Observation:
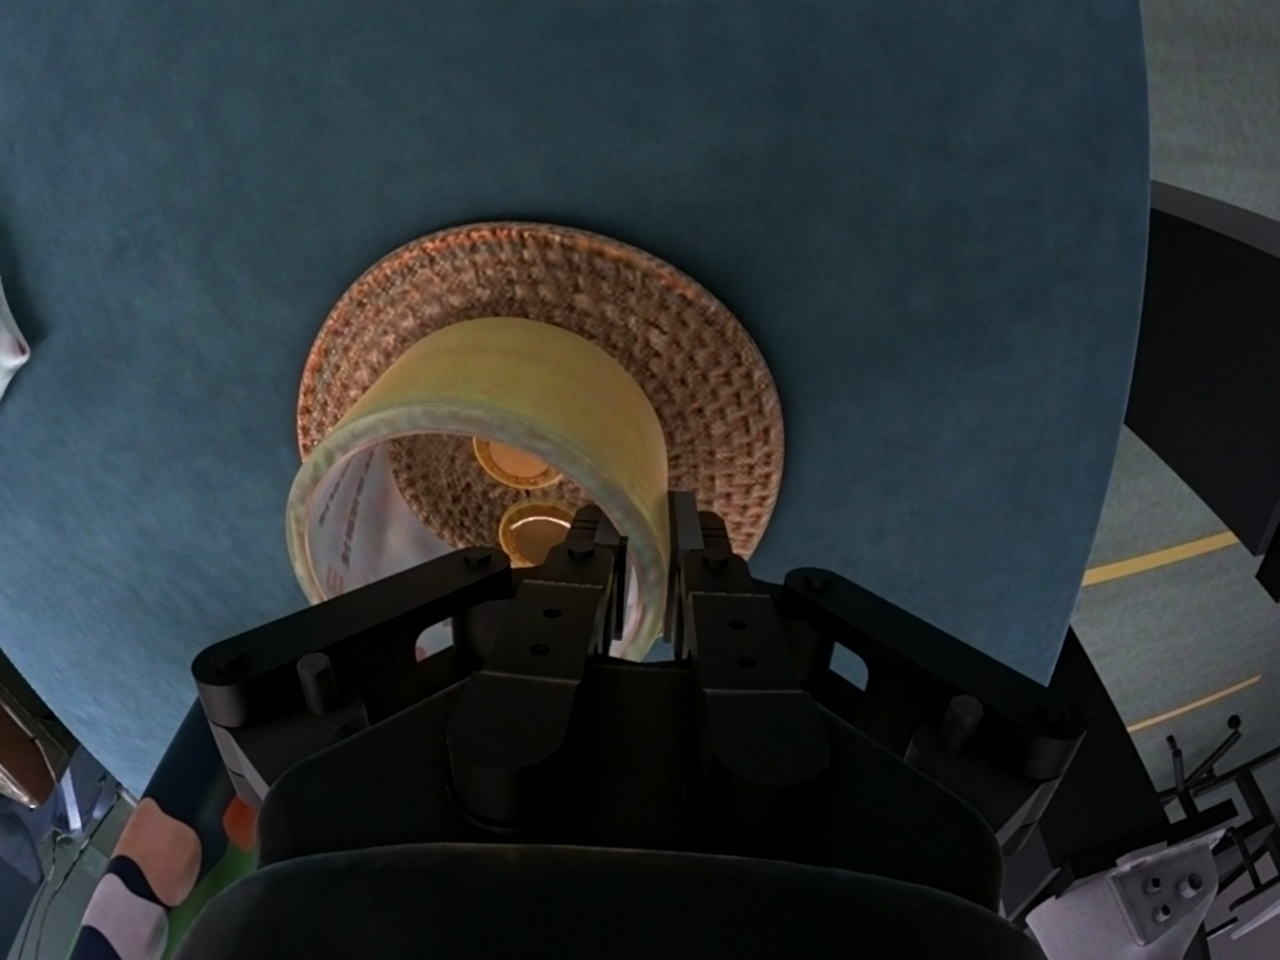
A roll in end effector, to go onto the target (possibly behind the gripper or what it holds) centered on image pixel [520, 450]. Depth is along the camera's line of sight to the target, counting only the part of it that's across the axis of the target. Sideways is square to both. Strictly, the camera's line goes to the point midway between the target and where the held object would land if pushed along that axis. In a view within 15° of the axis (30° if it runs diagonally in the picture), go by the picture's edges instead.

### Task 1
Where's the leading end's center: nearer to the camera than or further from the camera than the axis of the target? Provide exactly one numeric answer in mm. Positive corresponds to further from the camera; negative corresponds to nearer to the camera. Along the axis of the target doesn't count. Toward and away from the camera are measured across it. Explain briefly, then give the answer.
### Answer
Leading end at (511, 465), target at (520, 450)
Gap along the axis ≈ 1.7 mm
Pushed straight on, it lands at (513, 462)
Its miss has a component of 14.3 px further from the camera
Scale that way ≈ 2.9 px/mm
Offset = 14.3 / 2.9 = 4.9 mm
=> 4.9

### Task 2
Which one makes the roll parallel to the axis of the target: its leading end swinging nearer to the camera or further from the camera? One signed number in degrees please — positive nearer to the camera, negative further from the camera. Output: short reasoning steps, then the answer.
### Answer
If it were straight, the roll would be seen about 34° from end-on
It's seen about 34° from end-on
Its tail end leans 34 - 34 = 0°
=> 0

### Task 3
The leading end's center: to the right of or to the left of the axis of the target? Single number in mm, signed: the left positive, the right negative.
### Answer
0.7

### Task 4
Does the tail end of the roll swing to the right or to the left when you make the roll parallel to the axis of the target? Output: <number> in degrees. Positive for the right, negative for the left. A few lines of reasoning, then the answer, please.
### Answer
Leading end at (511, 465)
30 mm back along its center line: (487, 527)
If it were straight, that would be at (486, 528)
The difference has a component of 0.5 px to the right
At about 3.98 px/mm, that's 0.5 / 3.98 = 0.1 mm
Its tail end leans asin(0.1 / 30) = 0° that way
=> 0

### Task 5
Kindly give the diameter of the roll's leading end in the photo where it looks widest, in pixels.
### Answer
305 px

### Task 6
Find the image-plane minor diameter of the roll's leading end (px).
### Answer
258 px

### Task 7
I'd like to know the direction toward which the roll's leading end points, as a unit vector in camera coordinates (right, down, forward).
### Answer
[0.04, -0.53, 0.85]

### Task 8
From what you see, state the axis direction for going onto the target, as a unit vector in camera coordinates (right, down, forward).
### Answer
[0.05, -0.54, 0.84]

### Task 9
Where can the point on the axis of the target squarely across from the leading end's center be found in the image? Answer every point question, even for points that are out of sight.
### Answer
(519, 453)
